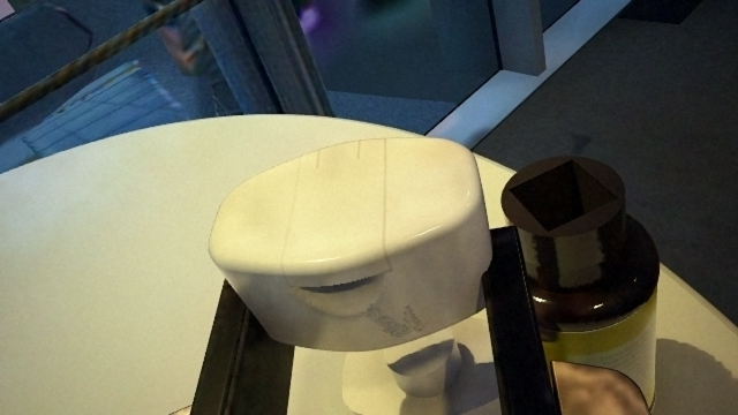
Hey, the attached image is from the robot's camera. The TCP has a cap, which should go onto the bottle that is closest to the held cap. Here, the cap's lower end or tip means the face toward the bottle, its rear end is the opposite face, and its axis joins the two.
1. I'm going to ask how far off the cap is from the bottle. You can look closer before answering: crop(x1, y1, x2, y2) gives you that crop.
crop(180, 5, 590, 415)
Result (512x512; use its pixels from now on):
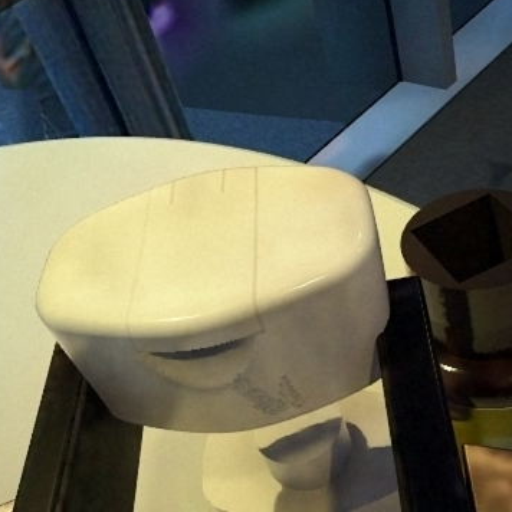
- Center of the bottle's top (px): (295, 421)
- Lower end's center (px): (243, 346)
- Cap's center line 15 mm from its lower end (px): (214, 280)
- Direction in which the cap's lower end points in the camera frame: [0.28, 0.70, 0.66]
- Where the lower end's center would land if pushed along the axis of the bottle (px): (300, 467)
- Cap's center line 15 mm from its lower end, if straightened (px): (212, 278)

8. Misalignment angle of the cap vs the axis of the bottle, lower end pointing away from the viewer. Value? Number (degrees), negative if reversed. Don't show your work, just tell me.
2

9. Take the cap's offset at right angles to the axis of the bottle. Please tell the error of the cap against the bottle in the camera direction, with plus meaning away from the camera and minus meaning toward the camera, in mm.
-10 mm

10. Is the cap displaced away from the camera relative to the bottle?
No
